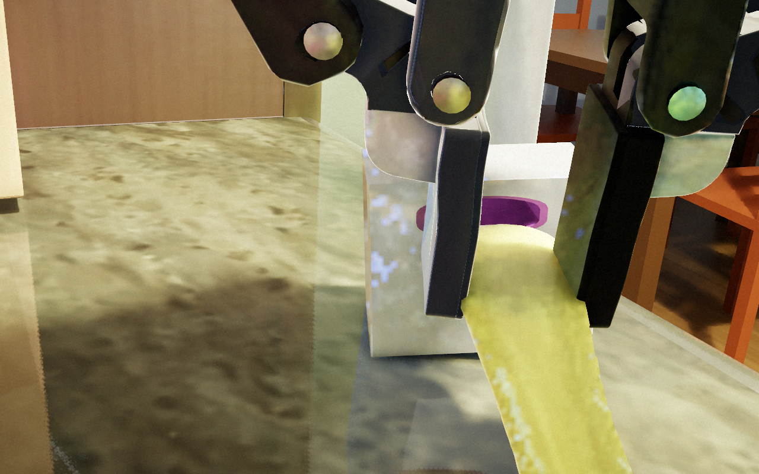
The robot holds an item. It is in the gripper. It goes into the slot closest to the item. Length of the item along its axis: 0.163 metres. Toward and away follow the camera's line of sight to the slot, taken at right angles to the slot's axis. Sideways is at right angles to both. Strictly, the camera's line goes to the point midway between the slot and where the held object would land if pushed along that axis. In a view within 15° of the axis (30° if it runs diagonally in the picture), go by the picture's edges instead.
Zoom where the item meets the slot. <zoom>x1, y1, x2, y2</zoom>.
<zoom>300, 74, 700, 474</zoom>
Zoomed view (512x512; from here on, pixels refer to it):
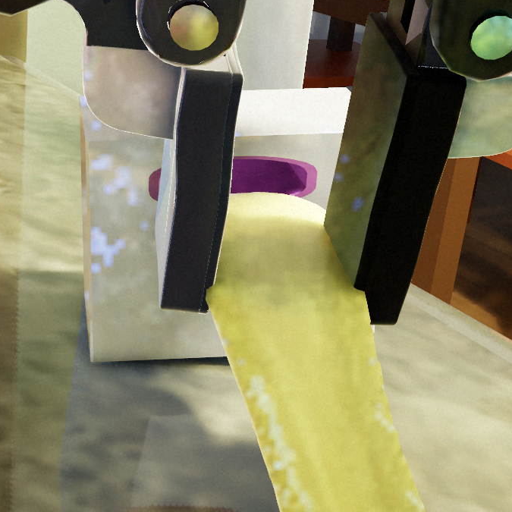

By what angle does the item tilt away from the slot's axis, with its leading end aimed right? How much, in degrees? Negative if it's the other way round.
2

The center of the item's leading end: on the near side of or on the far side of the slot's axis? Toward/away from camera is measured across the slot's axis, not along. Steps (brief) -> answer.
Leading end at (250, 197), slot at (233, 182)
Gap along the axis ≈ 17.2 mm
Pushed straight in, it lands at (232, 165)
Its miss has a component of 15.5 px to the near side
Scale that way ≈ 5.02 px/mm
Offset = 15.5 / 5.02 = 3.1 mm
So: Near side

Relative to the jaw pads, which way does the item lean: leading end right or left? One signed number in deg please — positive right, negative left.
-1

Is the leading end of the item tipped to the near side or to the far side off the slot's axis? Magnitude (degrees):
3° to the far side

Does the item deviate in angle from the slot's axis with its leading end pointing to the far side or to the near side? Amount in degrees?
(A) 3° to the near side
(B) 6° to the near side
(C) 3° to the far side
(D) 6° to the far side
C

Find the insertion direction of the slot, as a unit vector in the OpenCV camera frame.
[-0.06, -0.36, 0.93]

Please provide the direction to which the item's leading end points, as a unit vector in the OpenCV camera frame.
[-0.01, -0.34, 0.94]

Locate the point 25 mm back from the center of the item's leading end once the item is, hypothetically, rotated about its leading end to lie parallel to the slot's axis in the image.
(284, 258)

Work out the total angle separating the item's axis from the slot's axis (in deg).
3
